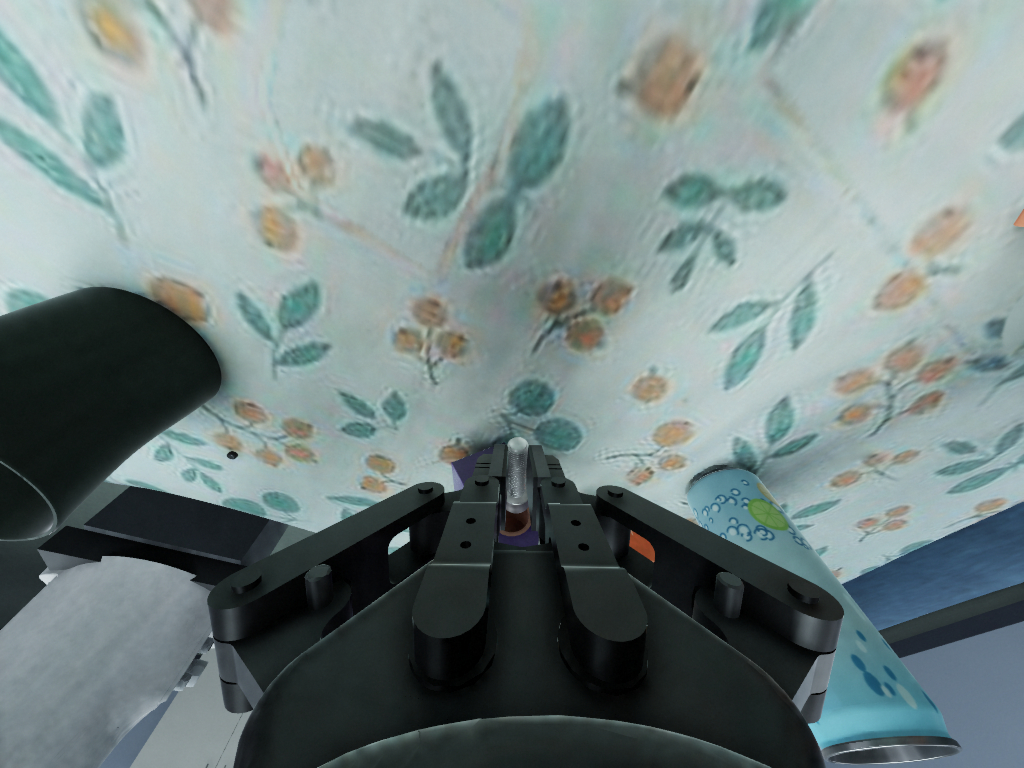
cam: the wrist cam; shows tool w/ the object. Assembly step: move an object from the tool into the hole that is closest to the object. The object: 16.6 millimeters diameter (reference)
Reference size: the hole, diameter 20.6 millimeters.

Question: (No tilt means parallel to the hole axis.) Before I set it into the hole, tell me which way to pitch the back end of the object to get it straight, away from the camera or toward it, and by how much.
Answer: Away from the camera by 6.5°

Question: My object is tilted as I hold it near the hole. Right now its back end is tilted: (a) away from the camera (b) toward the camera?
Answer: b

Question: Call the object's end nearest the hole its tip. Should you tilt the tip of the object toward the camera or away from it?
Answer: toward

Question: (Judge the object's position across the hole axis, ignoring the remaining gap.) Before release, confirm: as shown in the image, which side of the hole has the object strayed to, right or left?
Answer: Right
